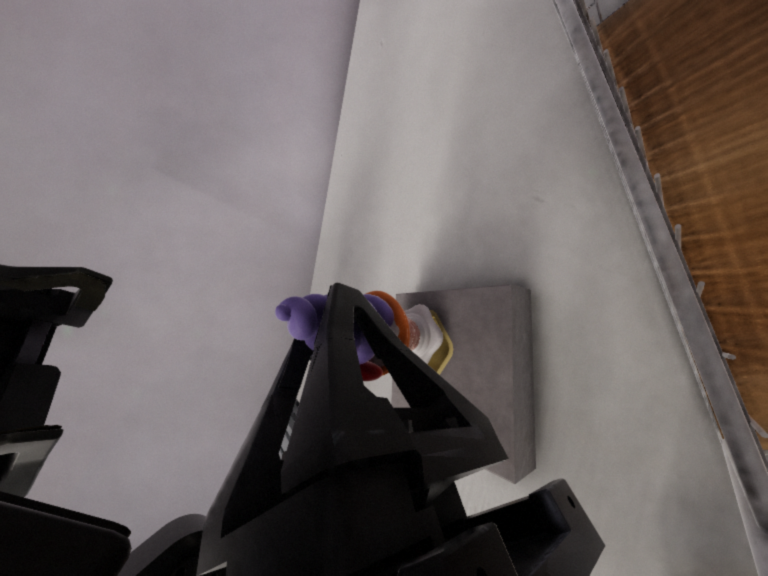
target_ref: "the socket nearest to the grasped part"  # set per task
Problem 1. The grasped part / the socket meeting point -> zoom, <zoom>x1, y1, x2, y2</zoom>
<zoom>220, 200, 590, 570</zoom>
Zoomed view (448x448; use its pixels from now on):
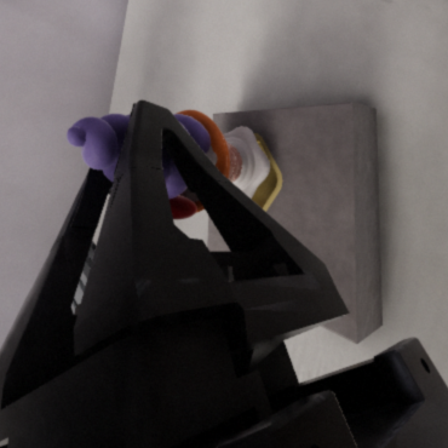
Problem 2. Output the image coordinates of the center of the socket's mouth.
(246, 175)
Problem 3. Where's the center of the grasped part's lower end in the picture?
(237, 164)
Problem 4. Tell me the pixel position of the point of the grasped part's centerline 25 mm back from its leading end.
(209, 163)
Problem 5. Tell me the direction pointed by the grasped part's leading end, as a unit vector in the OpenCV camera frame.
[0.66, 0.15, 0.74]
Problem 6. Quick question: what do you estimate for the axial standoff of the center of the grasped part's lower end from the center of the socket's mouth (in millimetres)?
7.5 mm
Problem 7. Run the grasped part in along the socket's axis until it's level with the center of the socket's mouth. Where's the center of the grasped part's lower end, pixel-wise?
(246, 164)
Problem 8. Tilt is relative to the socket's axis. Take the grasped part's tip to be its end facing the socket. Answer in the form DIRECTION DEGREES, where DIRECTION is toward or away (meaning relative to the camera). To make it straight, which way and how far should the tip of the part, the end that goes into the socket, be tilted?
toward 10
